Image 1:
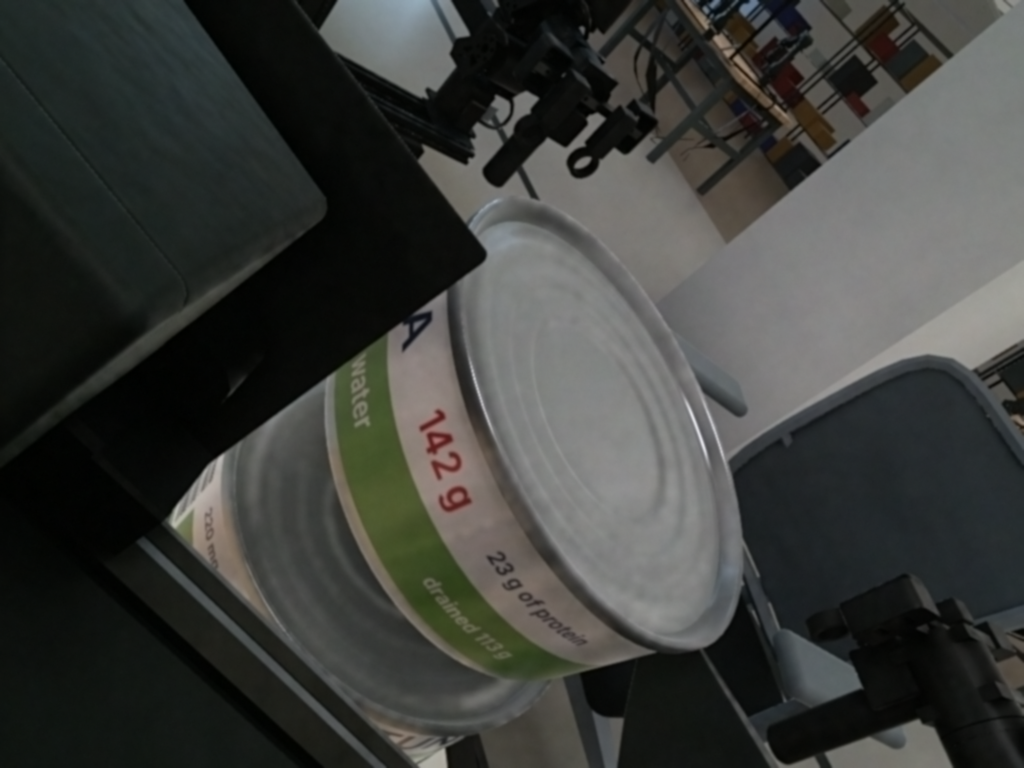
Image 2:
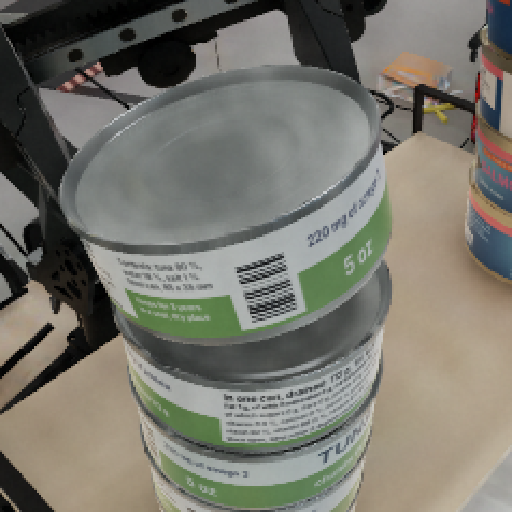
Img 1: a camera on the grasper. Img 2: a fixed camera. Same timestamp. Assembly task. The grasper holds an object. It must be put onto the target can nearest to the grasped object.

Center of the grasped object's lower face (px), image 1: (481, 471)
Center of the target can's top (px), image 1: (424, 518)
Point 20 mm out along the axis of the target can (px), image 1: (484, 469)
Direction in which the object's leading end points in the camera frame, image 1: [-0.76, 0.40, 0.51]
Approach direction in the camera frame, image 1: [-0.65, 0.57, 0.51]
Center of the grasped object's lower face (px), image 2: (248, 244)
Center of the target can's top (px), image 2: (250, 277)
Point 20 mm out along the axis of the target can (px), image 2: (247, 223)
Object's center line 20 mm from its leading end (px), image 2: (229, 187)
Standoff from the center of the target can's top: 15.8 mm
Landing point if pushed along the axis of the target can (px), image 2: (250, 287)
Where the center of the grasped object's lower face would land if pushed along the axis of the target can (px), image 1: (435, 508)
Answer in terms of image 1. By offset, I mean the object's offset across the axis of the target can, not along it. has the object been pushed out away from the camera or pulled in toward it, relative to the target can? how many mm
pushed out away from the camera, 4.4 mm
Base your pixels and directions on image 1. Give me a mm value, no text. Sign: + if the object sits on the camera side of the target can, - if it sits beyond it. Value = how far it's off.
-4.4
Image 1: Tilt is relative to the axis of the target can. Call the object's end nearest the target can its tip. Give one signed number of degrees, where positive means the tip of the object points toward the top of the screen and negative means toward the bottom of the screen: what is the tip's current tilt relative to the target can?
11
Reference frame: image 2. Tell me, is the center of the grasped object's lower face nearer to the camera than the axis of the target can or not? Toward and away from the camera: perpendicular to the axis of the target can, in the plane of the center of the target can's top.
Yes
